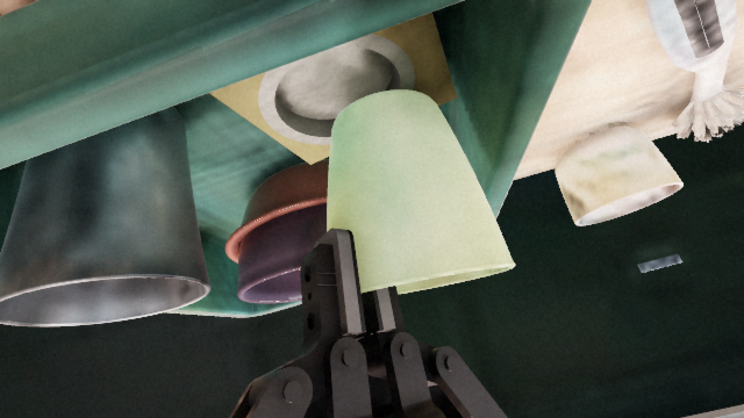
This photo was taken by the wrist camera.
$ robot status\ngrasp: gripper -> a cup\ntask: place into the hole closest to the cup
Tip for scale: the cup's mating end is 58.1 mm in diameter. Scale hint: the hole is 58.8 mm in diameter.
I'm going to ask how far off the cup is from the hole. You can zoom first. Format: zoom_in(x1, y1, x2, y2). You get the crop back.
zoom_in(180, 0, 570, 390)
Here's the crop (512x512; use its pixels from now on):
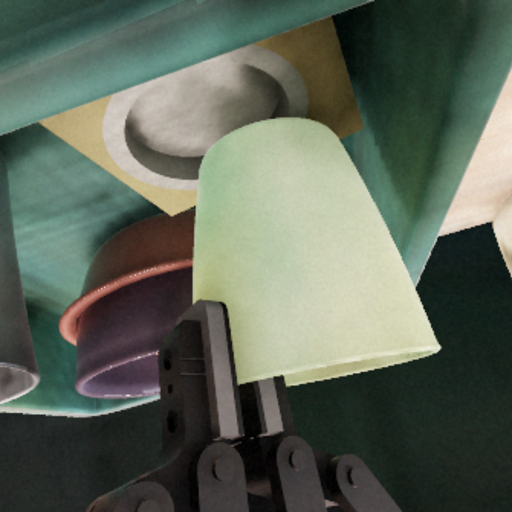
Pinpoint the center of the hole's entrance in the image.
x=209, y=130
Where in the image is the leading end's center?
x=268, y=159
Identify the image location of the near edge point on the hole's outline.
x=185, y=66
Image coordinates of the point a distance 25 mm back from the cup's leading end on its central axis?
x=281, y=218
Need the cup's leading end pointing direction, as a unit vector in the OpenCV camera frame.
[-0.18, -0.94, 0.29]
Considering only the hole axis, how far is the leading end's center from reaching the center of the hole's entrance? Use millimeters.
8 mm
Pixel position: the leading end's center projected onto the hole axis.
x=213, y=147
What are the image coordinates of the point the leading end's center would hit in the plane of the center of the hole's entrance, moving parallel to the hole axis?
x=263, y=143
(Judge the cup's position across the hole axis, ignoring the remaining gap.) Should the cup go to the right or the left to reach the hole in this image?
The left
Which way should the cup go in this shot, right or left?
It should go left.
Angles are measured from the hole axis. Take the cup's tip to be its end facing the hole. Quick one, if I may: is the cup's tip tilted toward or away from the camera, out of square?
Toward
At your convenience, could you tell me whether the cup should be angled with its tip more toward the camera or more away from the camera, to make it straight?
Away
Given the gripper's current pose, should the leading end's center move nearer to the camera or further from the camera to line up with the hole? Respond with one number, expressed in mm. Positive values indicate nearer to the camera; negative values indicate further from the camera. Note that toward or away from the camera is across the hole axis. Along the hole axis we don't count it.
16
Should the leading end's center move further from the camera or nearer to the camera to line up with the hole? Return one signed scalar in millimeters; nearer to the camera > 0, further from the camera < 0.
16
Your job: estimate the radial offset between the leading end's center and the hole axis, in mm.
24
